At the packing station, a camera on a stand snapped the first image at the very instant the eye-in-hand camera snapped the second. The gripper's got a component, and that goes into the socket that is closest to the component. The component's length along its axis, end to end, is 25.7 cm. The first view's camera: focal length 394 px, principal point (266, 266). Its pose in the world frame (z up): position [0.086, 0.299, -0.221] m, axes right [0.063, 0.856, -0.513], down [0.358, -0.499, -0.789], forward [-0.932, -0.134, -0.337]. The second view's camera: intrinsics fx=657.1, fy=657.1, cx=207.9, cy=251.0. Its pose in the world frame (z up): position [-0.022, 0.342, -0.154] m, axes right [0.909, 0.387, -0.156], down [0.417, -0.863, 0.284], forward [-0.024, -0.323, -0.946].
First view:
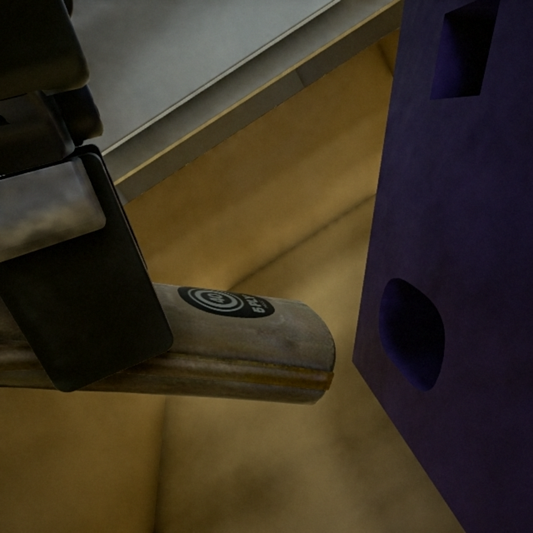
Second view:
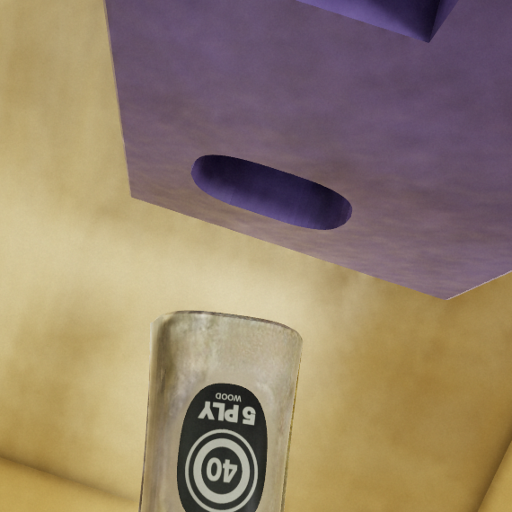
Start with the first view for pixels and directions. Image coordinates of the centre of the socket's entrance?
(406, 330)

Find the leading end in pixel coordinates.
(305, 349)

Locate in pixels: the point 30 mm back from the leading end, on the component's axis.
(209, 339)

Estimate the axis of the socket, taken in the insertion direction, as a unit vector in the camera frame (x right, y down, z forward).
[0.98, -0.01, 0.18]

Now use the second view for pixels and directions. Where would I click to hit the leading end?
(226, 333)

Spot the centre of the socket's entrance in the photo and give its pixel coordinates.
(269, 194)

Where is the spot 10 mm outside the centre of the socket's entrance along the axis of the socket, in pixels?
(257, 235)

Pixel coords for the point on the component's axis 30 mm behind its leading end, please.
(209, 472)

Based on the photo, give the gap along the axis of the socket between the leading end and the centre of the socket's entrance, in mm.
32 mm

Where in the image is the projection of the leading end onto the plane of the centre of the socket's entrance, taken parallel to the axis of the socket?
(267, 202)

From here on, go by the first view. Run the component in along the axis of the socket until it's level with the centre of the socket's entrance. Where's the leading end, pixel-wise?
(404, 344)

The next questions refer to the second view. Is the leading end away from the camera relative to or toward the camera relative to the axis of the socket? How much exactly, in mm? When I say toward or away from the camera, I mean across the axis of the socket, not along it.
Away, 5 mm

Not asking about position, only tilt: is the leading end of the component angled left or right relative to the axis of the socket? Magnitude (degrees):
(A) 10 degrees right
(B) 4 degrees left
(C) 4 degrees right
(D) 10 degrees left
D

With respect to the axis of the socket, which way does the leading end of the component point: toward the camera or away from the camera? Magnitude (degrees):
Away, 15 degrees

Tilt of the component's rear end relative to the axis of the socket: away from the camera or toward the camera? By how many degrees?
Toward, 15 degrees

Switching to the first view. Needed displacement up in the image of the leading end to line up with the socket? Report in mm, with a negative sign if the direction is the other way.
4

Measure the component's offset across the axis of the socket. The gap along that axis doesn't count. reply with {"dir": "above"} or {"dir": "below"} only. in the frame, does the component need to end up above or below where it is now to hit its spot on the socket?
{"dir": "above"}
